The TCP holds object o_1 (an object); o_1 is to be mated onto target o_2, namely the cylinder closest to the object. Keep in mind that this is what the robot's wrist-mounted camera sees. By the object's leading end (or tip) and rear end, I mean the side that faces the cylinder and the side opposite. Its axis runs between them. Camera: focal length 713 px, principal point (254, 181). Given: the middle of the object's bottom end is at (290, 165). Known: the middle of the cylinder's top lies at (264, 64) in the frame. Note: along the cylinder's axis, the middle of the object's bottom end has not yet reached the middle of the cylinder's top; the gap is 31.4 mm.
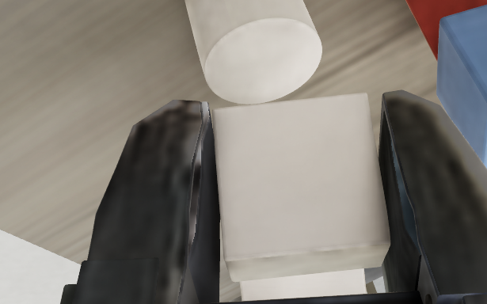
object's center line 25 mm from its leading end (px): (303, 274)
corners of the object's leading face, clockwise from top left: (210, 108), (368, 91), (345, 204), (236, 216)
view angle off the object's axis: 67°
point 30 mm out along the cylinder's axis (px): (296, 157)
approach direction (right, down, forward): [-0.23, -0.78, 0.58]
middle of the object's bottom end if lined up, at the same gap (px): (297, 161)
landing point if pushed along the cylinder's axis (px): (257, 67)
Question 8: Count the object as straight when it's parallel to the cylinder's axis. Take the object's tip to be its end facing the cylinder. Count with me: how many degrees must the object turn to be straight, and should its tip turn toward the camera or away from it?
13 degrees, away from the camera.
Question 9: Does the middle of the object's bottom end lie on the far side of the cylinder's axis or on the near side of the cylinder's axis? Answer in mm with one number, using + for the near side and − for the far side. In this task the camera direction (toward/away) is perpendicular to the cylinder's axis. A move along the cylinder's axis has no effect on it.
0
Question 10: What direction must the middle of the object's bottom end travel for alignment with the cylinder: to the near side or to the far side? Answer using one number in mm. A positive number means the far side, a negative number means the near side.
0
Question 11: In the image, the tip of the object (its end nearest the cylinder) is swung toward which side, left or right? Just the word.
right
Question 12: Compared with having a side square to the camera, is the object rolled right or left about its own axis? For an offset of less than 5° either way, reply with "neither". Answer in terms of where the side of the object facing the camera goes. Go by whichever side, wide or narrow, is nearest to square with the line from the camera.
neither
